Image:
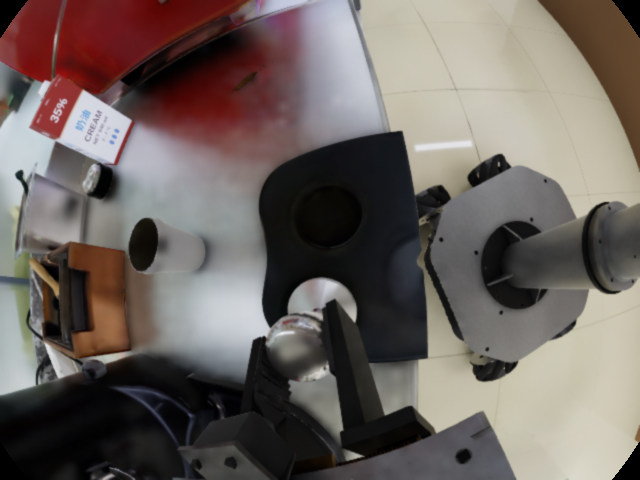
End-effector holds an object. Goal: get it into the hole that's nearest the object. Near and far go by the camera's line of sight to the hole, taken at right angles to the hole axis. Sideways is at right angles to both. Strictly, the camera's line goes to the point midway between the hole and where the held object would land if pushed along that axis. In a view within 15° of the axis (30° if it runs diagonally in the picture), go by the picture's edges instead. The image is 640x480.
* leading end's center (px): [322, 310]
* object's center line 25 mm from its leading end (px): [317, 320]
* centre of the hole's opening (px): [314, 314]

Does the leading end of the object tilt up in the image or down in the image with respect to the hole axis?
up

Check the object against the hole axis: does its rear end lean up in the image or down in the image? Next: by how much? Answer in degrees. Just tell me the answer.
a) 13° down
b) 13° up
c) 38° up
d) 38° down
a

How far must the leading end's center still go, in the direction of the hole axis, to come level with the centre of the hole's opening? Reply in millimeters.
Can't tell exactly from this far: about 0 to 22 mm. A closer look would help.
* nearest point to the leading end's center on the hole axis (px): [311, 315]

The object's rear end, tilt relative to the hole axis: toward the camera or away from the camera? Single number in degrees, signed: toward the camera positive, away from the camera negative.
1

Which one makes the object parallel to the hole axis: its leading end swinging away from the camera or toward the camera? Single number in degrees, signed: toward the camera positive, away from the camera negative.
1
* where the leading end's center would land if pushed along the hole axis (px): [324, 309]
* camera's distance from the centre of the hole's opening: 23.4 cm
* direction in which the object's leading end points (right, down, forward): [0.17, -0.04, 0.98]

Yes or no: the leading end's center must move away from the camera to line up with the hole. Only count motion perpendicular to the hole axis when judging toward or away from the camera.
yes

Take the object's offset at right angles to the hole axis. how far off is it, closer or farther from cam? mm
closer, 10.4 mm
